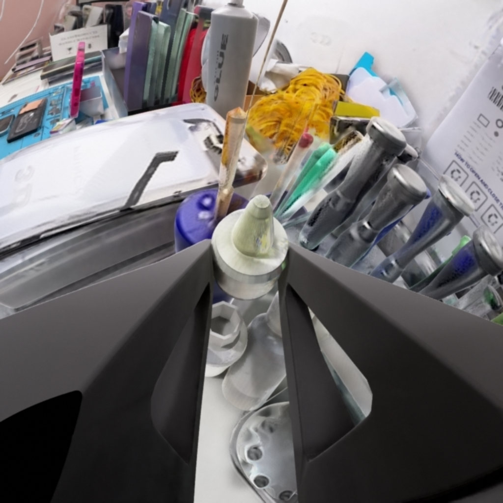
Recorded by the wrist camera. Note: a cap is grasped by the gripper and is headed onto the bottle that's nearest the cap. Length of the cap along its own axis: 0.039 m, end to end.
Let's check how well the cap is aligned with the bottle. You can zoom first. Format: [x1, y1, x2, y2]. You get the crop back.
[150, 150, 380, 380]
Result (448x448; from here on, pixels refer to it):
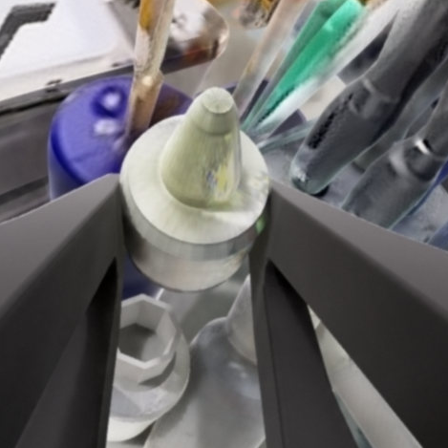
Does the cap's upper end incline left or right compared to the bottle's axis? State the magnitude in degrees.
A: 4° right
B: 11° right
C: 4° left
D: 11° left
C
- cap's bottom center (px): (184, 233)
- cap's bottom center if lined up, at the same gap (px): (165, 274)
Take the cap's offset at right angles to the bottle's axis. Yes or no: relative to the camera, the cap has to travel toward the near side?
Yes
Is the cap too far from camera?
Yes
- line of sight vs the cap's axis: 23°
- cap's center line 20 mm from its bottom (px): (194, 179)
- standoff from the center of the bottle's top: 33.1 mm
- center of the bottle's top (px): (143, 330)
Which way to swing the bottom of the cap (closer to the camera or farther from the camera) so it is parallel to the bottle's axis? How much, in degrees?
8° closer
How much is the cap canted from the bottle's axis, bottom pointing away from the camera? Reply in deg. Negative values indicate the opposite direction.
8
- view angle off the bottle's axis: 18°
